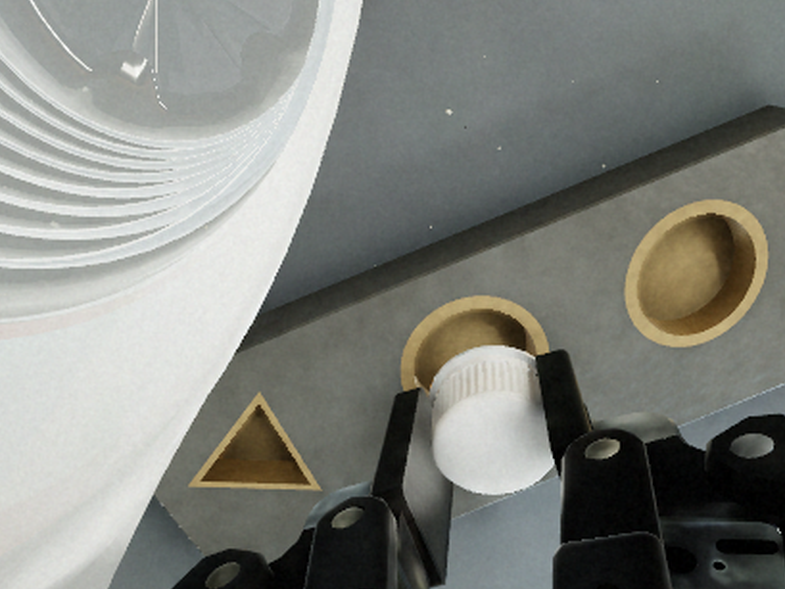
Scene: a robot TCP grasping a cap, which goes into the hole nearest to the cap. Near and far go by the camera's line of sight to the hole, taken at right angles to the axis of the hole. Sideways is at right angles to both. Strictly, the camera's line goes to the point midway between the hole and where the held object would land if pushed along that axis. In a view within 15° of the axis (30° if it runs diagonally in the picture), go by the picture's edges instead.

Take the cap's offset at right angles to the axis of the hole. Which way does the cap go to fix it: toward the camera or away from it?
Away from the camera, 1.4 mm.
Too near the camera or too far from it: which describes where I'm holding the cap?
Too near the camera.
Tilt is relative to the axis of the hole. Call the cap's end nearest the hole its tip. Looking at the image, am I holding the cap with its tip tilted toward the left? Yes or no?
No
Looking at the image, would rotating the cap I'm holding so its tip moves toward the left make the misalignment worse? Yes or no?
No
